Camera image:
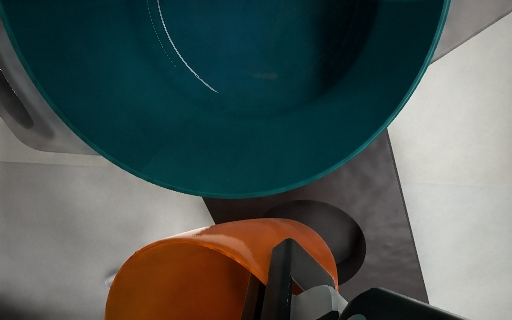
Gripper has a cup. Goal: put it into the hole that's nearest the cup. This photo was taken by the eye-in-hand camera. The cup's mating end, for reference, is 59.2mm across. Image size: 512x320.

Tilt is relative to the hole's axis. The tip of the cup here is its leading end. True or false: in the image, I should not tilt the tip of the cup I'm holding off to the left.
False
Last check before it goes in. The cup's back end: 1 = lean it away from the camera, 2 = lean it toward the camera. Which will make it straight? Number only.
1
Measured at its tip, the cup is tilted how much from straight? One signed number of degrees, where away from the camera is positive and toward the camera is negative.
+19°
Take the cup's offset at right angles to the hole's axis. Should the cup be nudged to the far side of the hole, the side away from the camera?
No
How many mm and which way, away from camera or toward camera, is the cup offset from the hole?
4.1 mm away from the camera.
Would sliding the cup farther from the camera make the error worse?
Yes
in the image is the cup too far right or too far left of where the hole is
too far left
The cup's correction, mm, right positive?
9.2 mm
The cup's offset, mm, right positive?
-9.2 mm
